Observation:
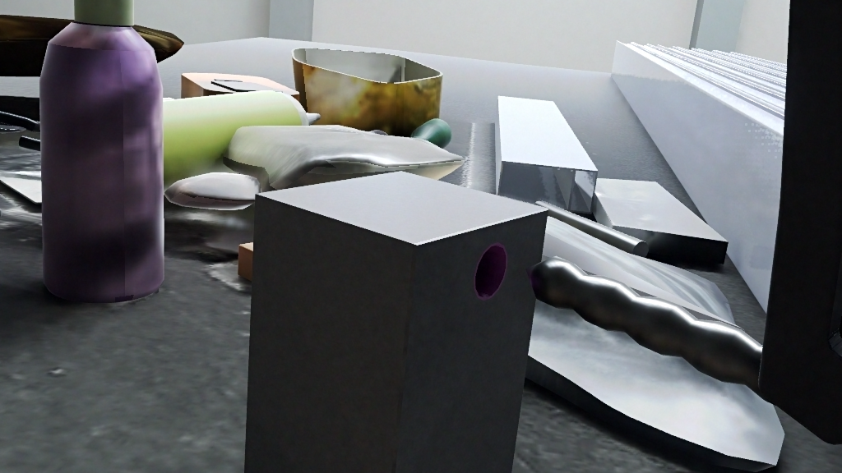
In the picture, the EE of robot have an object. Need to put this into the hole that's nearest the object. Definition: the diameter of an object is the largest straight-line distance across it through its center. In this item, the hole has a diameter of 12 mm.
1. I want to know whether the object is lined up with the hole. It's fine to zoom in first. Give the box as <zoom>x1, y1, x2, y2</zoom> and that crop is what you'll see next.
<zoom>400, 110, 700, 410</zoom>
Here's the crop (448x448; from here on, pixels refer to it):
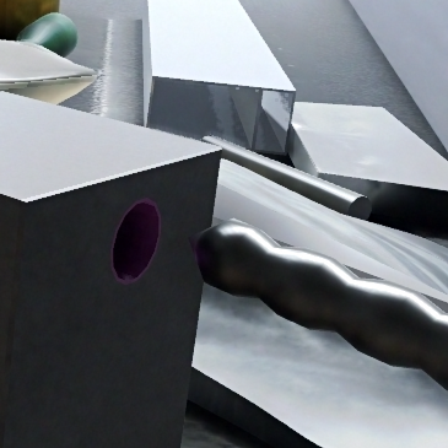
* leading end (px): (187, 237)
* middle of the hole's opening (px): (136, 241)
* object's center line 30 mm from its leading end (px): (376, 317)
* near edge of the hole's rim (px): (116, 235)
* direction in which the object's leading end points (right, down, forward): [-0.72, -0.31, 0.62]
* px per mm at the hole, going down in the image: 6.9
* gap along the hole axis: 7 mm
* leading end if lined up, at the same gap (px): (178, 254)
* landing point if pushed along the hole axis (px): (146, 224)
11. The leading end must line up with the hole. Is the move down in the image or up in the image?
down
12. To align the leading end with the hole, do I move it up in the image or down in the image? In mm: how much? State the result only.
down, 3 mm
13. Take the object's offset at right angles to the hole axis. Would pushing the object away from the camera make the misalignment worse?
Yes
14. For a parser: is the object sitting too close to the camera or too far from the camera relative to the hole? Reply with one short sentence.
It is too far from the camera.
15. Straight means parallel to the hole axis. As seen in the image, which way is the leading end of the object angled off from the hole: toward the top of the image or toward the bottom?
top
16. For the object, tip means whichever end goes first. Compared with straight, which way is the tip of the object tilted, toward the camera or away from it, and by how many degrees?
Away from the camera, 3°
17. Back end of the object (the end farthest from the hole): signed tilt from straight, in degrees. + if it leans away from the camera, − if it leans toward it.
-3°
